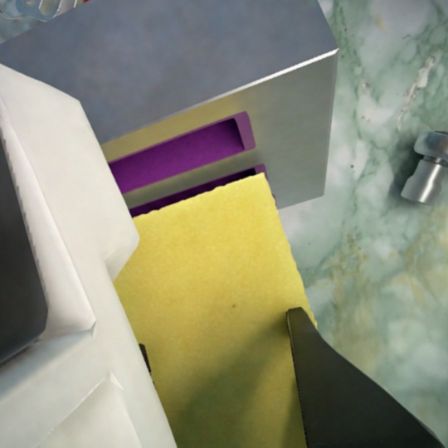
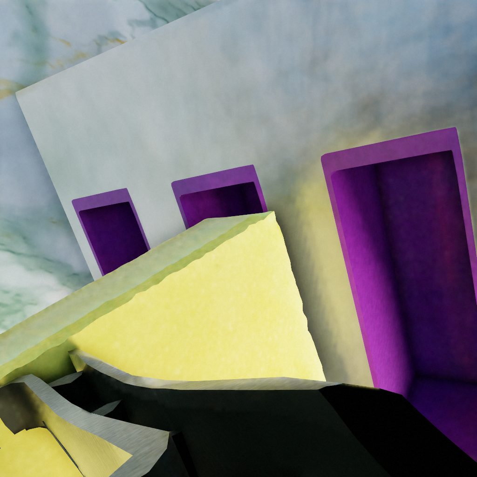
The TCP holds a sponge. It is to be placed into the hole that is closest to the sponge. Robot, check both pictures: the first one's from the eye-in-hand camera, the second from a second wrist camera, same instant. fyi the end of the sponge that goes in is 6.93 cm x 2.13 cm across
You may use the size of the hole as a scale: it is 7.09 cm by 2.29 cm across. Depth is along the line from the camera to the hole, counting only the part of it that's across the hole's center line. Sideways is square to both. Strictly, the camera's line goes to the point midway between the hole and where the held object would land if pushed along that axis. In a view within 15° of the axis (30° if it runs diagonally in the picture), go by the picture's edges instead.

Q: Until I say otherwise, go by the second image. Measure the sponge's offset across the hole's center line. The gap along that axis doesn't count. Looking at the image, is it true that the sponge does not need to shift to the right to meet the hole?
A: Yes
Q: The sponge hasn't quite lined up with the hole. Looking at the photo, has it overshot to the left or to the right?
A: It has overshot to the right.
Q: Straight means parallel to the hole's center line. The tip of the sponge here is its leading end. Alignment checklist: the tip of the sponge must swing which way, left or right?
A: left
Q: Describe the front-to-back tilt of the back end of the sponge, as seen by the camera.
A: Leaning away from the camera
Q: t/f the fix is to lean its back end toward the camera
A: true
